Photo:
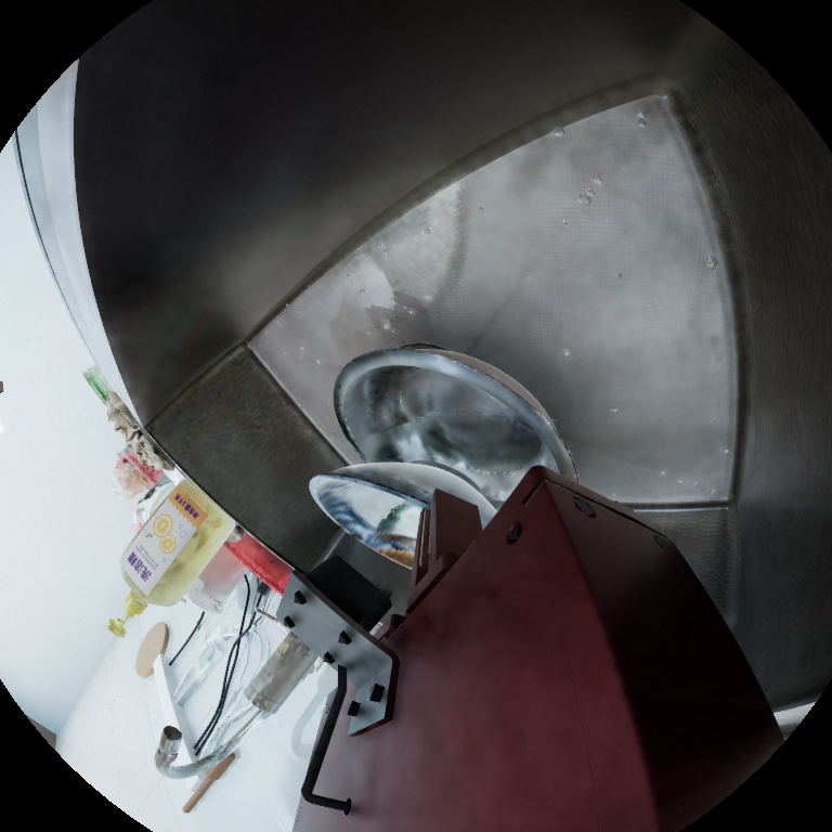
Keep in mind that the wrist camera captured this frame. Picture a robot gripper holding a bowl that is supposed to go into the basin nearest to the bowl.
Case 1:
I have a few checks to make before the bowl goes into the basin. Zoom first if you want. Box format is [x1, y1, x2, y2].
[350, 220, 810, 680]
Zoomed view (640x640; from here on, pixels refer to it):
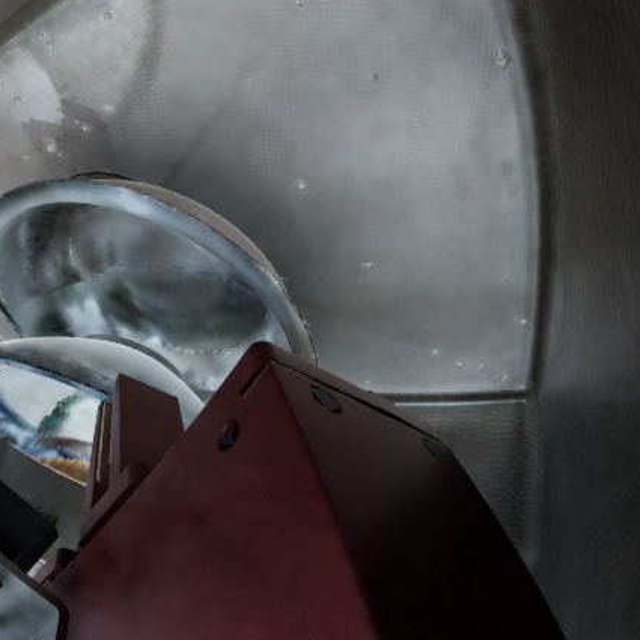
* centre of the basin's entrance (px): [129, 339]
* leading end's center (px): [129, 370]
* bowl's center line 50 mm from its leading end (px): [91, 450]
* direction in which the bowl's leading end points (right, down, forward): [0.41, -0.72, 0.56]
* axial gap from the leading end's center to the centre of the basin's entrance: 23.1 mm
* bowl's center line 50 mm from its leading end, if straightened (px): [85, 446]
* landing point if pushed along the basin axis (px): [147, 339]
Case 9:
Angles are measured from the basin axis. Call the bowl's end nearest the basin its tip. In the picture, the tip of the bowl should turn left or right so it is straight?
right
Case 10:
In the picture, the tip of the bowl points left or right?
left
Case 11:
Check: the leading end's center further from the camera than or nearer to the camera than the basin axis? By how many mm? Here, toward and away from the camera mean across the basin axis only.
nearer, 10.7 mm
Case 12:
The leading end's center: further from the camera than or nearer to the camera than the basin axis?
nearer
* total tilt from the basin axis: 4.6 deg
